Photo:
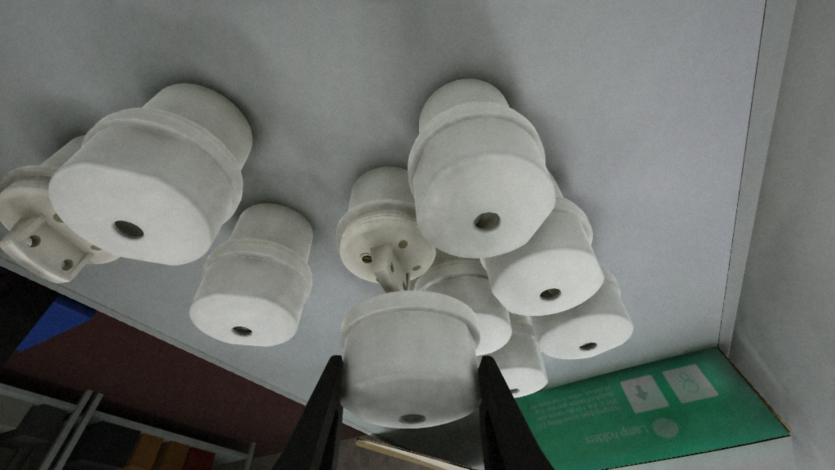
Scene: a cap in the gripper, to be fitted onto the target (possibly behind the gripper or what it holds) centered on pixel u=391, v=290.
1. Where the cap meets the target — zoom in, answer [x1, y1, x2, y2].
[300, 220, 510, 430]
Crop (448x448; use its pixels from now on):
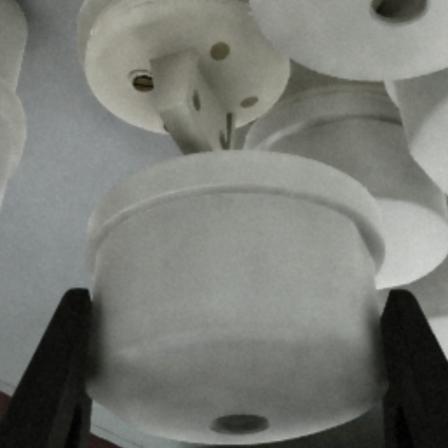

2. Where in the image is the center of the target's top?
(196, 150)

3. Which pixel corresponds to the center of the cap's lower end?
(235, 233)

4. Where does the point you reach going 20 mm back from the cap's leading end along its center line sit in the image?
(238, 348)

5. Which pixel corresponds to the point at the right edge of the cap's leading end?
(379, 231)

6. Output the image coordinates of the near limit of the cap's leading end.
(239, 148)

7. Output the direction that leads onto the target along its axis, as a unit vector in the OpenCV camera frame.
[-0.03, -0.71, 0.70]

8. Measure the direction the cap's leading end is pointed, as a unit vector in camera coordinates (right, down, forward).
[-0.03, -0.72, 0.69]

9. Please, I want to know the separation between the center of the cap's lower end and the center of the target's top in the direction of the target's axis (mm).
18.3

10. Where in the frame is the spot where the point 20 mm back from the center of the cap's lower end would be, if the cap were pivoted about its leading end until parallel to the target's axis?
(237, 347)

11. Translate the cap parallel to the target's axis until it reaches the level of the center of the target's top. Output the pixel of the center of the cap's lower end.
(234, 147)

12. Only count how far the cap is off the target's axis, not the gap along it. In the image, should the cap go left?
Yes

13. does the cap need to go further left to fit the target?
yes

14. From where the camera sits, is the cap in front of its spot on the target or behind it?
in front

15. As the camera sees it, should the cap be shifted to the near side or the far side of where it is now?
the far side
